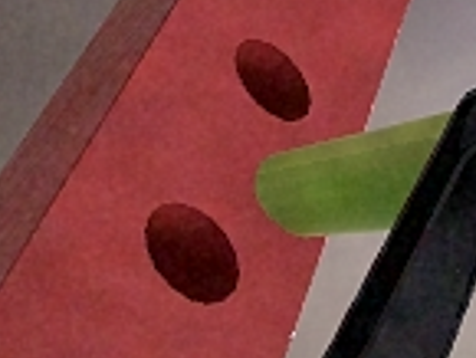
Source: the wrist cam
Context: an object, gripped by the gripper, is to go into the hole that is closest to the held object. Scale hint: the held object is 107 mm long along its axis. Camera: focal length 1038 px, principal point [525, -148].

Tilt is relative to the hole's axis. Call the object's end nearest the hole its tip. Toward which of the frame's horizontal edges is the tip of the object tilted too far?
Toward the top edge

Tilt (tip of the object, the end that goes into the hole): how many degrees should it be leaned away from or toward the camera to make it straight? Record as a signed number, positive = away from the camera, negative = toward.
-10°
